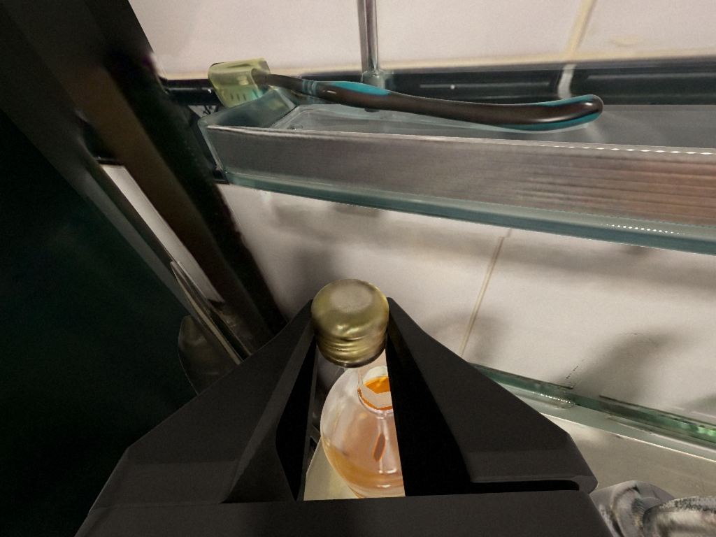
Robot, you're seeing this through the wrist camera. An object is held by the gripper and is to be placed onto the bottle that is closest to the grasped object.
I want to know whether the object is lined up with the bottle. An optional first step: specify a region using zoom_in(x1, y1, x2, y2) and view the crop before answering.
zoom_in(310, 260, 470, 420)
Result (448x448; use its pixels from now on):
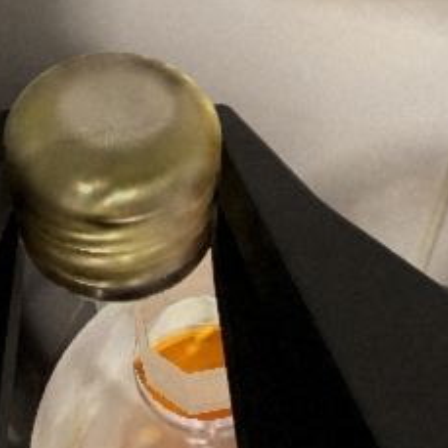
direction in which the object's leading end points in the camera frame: [-0.01, 0.69, 0.72]

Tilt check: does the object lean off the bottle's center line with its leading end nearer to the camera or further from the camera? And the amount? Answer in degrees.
1.5 degrees further
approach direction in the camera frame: [0.10, 0.70, 0.71]
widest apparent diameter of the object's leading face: 201 px
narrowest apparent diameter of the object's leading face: 177 px

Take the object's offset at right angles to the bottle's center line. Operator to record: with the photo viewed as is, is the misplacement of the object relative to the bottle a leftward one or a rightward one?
Leftward

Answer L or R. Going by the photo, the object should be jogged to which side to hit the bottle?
R
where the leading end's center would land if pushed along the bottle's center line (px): (137, 299)
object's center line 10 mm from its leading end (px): (116, 167)
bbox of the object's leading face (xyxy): [16, 125, 217, 302]
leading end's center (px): (117, 206)

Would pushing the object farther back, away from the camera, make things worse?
Yes

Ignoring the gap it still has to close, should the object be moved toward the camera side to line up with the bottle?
Yes
